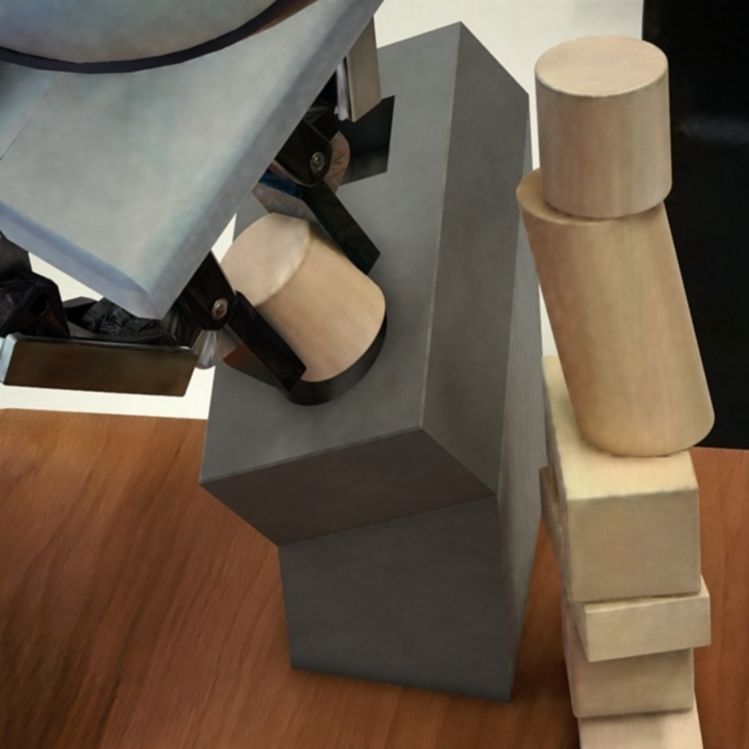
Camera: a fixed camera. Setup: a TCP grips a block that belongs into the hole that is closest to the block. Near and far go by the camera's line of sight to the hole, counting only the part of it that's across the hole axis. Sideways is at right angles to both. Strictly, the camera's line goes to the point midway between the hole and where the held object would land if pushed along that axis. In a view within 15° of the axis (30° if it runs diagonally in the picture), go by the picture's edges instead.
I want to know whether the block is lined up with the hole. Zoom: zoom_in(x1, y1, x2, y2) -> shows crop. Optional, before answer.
zoom_in(220, 190, 470, 440)
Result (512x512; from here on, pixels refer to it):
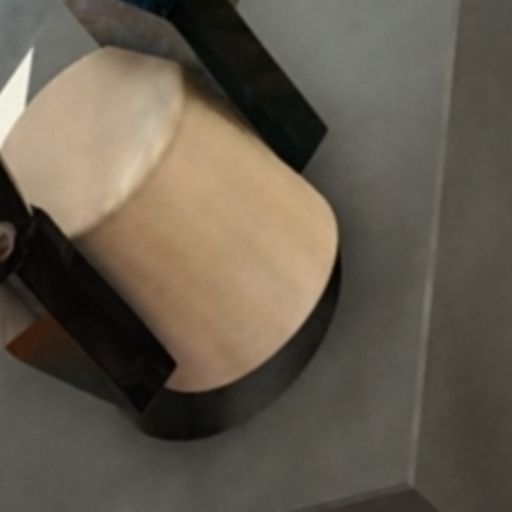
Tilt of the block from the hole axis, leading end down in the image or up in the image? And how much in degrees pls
down, 0.5°
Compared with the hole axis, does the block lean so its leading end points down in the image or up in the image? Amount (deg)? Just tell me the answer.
down, 0.5°
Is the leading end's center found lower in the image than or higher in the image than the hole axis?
higher
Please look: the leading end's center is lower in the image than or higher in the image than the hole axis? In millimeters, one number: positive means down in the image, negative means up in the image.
-3.6
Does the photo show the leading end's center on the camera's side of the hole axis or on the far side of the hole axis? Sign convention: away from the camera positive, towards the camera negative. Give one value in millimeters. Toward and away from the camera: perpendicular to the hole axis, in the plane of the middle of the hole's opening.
-2.7
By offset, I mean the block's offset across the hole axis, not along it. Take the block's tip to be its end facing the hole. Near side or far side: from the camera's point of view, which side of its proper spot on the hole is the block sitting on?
Near side
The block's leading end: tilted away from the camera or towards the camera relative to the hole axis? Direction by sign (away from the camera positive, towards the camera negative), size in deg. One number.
-8.0
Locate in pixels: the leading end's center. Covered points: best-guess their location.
[241, 290]
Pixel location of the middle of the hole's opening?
[221, 314]
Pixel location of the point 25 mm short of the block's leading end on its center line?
[106, 167]
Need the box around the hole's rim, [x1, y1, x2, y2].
[104, 190, 341, 441]
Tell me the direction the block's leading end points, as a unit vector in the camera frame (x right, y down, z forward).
[0.60, 0.55, 0.58]
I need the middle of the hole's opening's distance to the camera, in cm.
72.2 cm
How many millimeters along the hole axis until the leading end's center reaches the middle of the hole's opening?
2.7 mm
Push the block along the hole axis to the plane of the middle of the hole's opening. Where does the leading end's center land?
[253, 302]
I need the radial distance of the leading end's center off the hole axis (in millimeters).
4.5 mm
